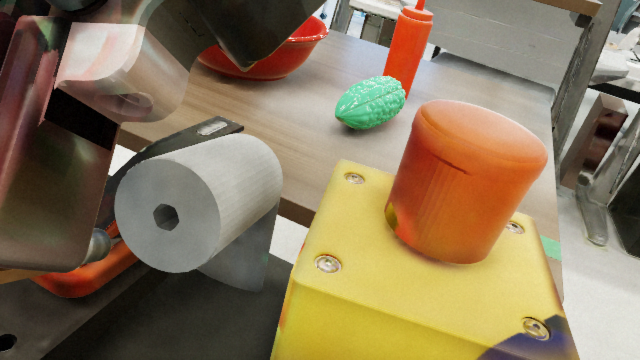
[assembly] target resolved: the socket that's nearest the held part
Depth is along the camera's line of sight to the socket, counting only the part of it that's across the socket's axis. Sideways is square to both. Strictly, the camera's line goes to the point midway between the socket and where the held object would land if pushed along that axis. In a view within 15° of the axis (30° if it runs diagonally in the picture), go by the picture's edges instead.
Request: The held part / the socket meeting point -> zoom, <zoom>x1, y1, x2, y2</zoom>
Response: <zoom>70, 160, 230, 320</zoom>
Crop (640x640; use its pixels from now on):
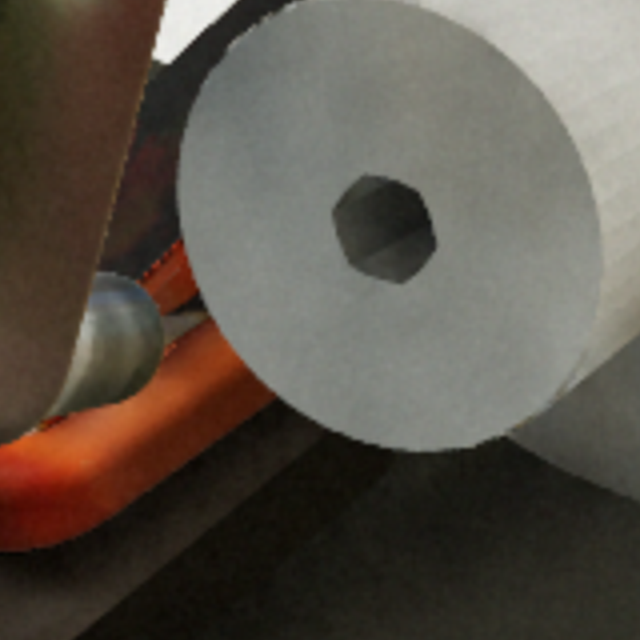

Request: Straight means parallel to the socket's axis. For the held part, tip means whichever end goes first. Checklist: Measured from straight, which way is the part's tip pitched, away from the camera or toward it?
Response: The tip is pitched 7° away from the camera.

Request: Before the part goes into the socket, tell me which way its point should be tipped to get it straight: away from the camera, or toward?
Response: Toward

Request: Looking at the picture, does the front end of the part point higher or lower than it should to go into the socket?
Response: lower

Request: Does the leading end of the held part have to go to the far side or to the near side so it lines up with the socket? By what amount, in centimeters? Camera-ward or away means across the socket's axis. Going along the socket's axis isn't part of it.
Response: 0.46 cm to the far side

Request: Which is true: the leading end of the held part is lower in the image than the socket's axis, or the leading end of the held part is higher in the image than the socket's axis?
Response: Higher

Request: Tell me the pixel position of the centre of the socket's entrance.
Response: [384, 229]

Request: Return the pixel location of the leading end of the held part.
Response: [115, 336]

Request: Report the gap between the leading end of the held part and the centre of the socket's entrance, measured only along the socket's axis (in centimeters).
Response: 3.00

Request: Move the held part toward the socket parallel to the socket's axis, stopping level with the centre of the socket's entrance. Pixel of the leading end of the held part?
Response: [423, 180]

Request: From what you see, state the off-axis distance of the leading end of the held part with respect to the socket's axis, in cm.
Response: 0.49
